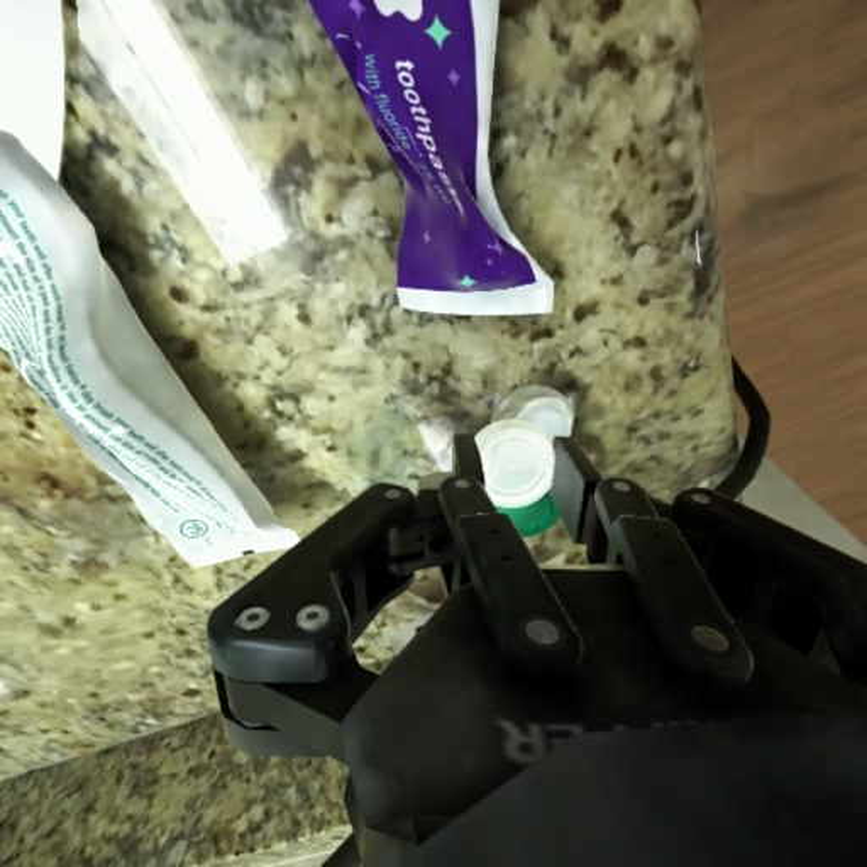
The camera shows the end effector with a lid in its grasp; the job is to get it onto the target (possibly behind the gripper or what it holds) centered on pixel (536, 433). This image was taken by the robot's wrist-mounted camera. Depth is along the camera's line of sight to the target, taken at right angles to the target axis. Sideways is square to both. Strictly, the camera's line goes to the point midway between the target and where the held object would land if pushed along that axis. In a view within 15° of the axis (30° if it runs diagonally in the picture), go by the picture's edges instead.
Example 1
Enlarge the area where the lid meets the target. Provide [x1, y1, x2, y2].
[400, 320, 630, 550]
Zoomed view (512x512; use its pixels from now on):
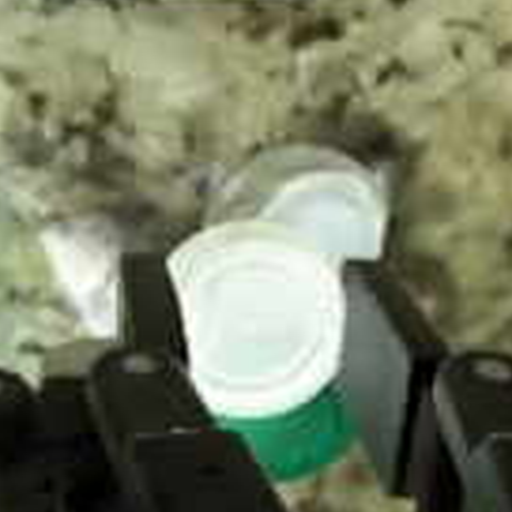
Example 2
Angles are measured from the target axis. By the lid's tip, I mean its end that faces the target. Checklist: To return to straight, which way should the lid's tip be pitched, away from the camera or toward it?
The tip should be pitched 12° toward the camera.
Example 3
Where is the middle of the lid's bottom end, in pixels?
[244, 312]
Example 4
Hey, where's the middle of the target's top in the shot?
[304, 251]
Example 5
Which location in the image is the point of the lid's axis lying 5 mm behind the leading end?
[249, 325]
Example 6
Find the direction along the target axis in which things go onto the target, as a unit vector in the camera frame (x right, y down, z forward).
[-0.06, -0.54, 0.84]
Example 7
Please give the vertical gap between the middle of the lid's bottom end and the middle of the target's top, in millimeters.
10.5
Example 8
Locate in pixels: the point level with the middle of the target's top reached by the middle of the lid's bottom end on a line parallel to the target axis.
[232, 276]
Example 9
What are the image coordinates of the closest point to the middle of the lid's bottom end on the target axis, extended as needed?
[320, 286]
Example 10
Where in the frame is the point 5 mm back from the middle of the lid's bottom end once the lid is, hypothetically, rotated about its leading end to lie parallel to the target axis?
[250, 330]
